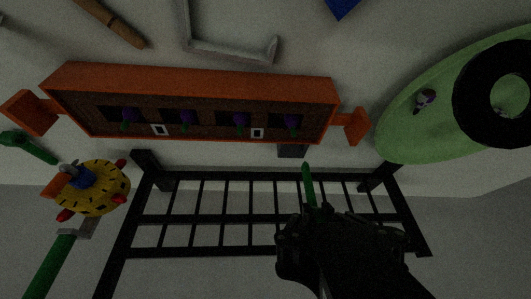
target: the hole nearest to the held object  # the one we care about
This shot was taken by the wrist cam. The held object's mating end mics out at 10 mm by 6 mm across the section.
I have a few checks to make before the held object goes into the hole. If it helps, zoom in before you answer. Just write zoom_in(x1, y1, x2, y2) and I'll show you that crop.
zoom_in(240, 110, 340, 210)
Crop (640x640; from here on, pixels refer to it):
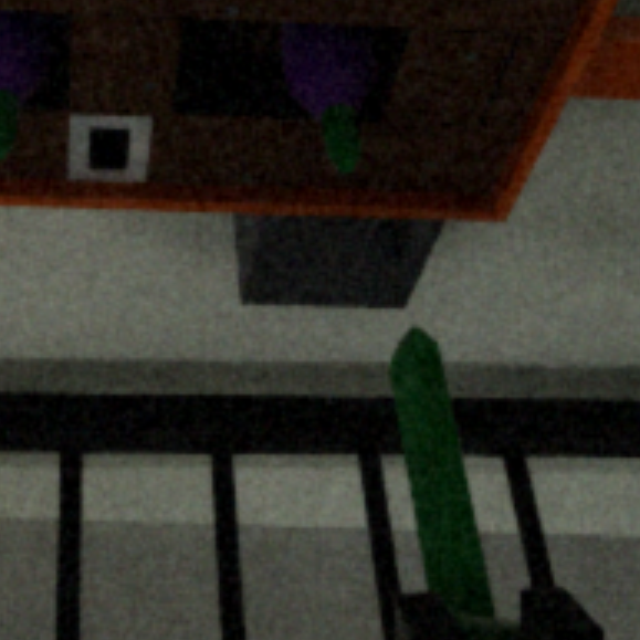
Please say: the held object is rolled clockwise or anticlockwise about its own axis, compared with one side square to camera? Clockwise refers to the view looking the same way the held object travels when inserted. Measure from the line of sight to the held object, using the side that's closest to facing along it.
clockwise
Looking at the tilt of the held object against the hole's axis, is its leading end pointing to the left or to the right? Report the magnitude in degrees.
left, 1°
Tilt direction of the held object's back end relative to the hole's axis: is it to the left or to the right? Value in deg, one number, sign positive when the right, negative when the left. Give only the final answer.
1
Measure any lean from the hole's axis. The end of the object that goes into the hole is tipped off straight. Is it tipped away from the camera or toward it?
away
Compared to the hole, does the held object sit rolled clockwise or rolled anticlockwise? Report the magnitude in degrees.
Can't tell exactly from this view: probably between 33° clockwise and 5° clockwise. A closer look or another angle would help.
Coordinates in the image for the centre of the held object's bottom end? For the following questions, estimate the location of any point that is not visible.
(409, 334)
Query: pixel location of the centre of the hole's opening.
(395, 237)
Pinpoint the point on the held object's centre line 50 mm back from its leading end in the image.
(454, 568)
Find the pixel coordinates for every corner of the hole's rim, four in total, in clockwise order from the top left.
(378, 214), (429, 216), (411, 258), (362, 257)
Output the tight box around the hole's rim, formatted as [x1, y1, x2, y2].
[362, 214, 429, 258]
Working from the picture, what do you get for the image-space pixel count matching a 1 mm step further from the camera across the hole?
2.8
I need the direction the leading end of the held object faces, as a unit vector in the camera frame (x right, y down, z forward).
[-0.02, -0.75, 0.66]
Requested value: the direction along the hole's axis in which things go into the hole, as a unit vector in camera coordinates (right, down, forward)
[-0.03, -0.80, 0.60]
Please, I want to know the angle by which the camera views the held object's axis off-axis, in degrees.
54°
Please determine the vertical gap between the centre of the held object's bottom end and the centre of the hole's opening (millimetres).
23 mm
